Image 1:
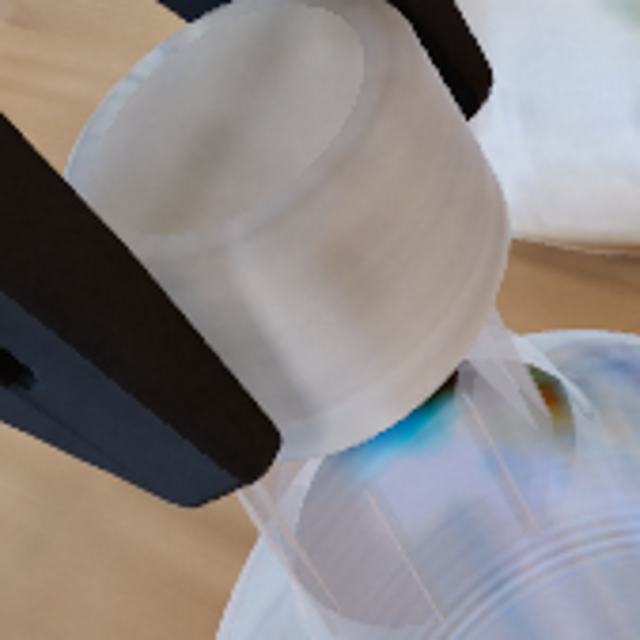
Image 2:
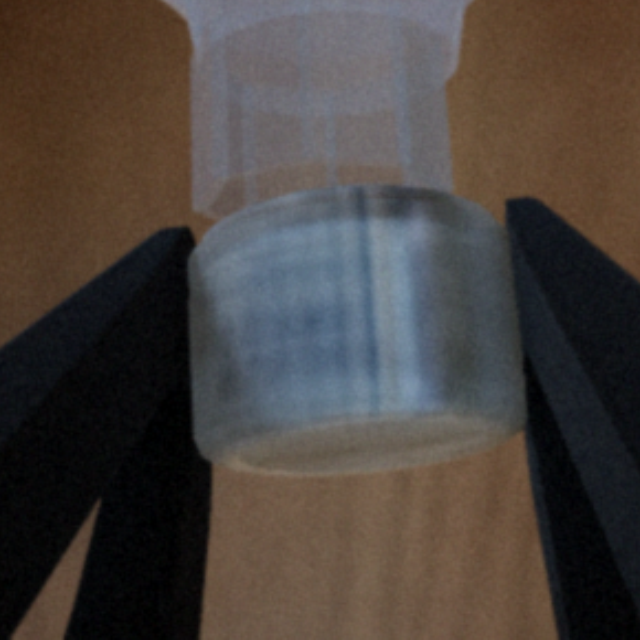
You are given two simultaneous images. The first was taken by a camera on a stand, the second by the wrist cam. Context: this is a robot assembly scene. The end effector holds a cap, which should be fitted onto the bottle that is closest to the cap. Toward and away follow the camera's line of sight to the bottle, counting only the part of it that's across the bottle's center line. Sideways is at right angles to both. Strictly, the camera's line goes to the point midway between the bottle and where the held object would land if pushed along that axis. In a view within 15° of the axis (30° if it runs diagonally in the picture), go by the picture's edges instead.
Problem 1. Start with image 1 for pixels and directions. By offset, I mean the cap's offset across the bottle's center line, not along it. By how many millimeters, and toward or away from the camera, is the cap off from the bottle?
1 mm away from the camera.
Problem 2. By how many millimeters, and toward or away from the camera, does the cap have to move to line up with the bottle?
1 mm toward the camera.
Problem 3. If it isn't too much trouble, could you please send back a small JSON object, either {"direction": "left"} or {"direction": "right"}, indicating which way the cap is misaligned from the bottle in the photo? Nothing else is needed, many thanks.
{"direction": "right"}
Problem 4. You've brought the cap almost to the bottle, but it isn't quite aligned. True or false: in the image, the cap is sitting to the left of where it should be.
False
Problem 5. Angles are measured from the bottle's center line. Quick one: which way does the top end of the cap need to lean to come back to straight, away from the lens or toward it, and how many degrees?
Toward the lens, 4°
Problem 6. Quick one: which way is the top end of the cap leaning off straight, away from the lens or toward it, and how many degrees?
Away from the lens, 4°
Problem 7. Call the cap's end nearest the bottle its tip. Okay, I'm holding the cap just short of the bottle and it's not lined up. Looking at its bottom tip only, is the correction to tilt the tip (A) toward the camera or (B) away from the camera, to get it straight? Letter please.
B
